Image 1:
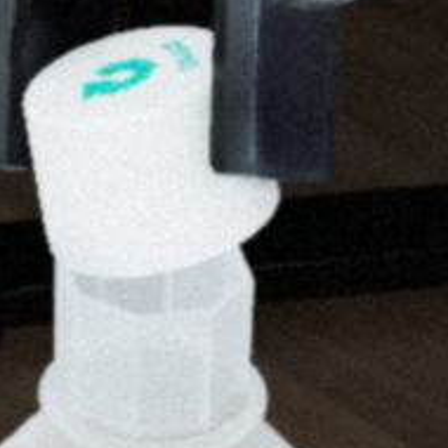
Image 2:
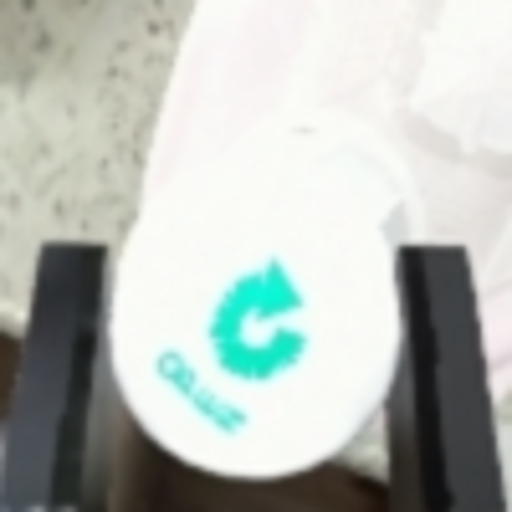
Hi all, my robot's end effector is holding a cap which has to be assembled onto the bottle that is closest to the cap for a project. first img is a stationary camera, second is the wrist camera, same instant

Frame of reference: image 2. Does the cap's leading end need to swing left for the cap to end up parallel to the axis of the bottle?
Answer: no
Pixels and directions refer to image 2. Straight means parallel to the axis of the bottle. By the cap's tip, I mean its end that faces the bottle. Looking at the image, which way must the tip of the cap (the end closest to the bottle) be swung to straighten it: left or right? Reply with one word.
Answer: right
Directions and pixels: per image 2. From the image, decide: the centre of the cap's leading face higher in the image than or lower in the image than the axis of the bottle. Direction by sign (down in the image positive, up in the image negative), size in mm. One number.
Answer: 2.6
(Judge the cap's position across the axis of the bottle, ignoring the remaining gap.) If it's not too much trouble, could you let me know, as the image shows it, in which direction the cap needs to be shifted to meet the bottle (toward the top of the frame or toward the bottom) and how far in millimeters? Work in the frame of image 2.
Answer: Toward the top of the frame, 2.6 mm
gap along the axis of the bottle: 6.3 mm
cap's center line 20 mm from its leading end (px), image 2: (258, 334)
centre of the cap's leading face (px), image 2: (256, 291)
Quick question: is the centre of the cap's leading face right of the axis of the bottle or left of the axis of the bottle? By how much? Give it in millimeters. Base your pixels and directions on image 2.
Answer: left, 0.1 mm
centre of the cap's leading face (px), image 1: (165, 221)
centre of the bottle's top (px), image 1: (154, 267)
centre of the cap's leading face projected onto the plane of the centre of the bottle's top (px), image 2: (270, 279)
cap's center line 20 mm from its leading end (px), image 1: (130, 93)
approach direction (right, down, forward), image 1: [-0.08, 0.81, 0.59]
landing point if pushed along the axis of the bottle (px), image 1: (164, 259)
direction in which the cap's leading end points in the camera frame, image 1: [0.20, 0.84, 0.50]
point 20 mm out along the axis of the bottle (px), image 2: (223, 300)
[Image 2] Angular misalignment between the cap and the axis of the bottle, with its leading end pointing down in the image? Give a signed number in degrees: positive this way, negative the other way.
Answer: 2
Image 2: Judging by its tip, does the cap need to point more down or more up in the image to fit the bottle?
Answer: up
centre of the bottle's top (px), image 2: (271, 258)
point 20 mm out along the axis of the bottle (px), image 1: (158, 145)
